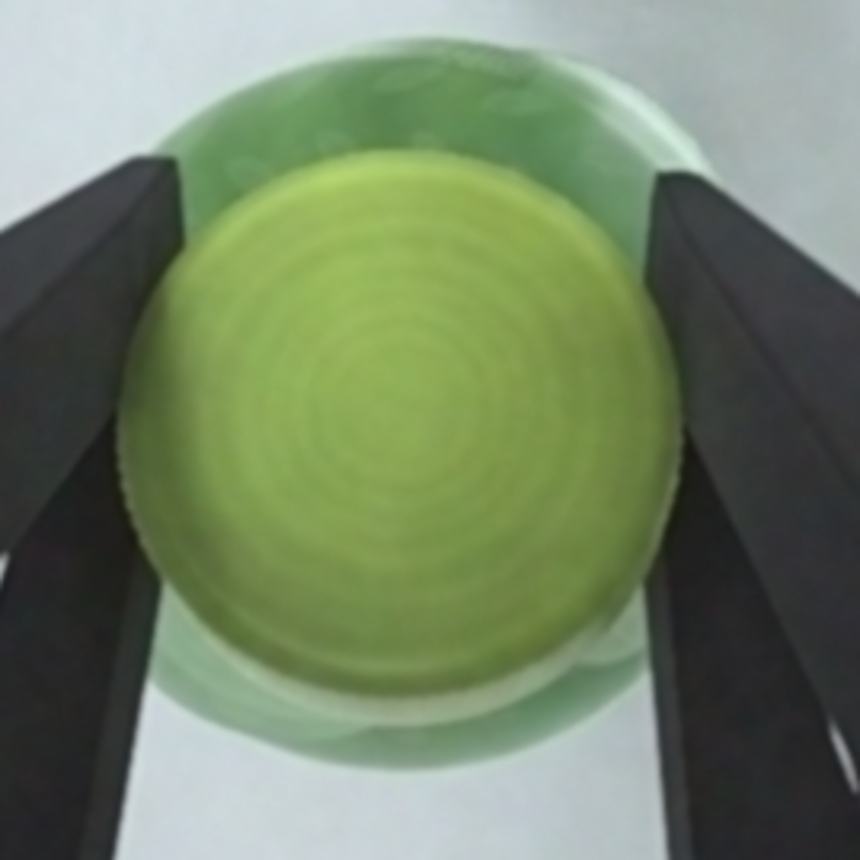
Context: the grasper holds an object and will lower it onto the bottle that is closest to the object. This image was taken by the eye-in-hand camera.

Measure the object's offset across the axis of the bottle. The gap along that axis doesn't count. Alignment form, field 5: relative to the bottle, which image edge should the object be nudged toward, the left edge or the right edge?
Left edge

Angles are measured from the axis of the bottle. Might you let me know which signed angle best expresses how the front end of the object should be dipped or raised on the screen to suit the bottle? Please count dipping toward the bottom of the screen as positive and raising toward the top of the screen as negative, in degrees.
-24°

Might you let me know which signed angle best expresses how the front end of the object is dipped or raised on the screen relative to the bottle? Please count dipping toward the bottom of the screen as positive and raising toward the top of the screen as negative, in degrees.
+24°

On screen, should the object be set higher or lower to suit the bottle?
lower

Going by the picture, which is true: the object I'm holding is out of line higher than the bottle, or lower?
higher

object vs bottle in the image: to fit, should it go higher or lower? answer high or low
low

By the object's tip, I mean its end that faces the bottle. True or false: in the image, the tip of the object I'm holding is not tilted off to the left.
False

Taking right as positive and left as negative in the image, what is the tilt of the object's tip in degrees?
-5°

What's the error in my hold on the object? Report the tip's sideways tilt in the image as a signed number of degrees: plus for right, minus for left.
-5°
